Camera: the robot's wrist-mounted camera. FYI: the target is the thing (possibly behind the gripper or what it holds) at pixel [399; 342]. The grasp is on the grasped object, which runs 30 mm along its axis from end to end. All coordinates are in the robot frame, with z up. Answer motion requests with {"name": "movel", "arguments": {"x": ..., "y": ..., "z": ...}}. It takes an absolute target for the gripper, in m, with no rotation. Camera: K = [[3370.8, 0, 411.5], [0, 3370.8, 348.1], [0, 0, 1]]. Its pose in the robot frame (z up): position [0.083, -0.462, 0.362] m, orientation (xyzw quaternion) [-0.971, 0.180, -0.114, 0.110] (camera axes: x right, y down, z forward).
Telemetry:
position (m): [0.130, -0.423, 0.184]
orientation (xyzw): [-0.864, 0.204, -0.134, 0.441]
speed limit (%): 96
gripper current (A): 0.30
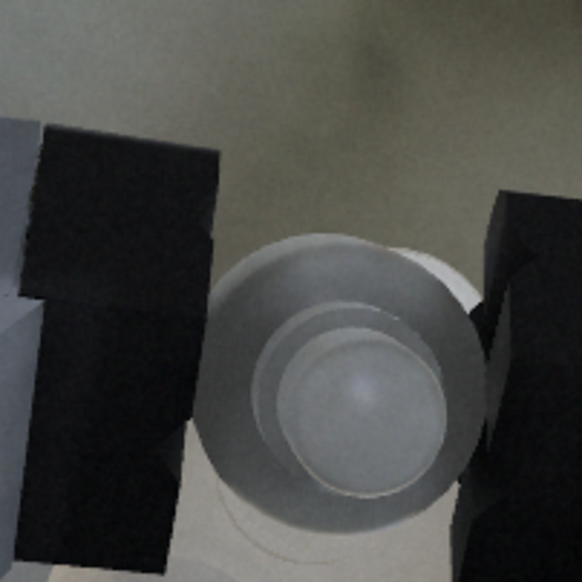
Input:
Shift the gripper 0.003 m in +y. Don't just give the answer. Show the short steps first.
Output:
Now at [0.130, -0.423, 0.184]
Move by [0.000, 0.003, 0.000]
x: 0.130 + 0.000 = 0.130
y: -0.423 + 0.003 = -0.420
z: 0.184 + 0.000 = 0.184
Answer: {"name": "movel", "arguments": {"x": 0.130, "y": -0.420, "z": 0.184}}
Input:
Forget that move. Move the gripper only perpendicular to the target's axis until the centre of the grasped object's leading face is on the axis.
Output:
{"name": "movel", "arguments": {"x": 0.136, "y": -0.422, "z": 0.184}}
